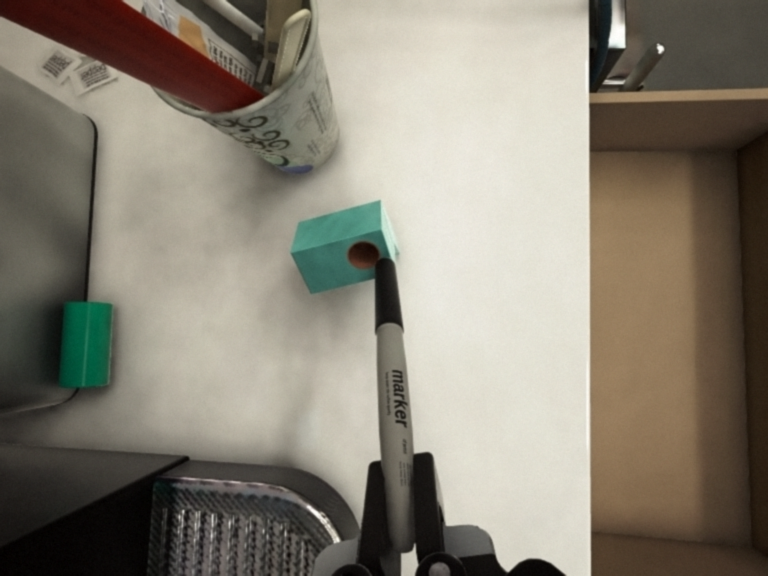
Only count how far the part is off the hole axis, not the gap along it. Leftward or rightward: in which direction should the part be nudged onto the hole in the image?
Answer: Leftward
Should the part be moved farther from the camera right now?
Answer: No
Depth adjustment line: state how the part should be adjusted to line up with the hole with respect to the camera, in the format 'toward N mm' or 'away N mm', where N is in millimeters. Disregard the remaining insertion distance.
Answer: toward 4 mm
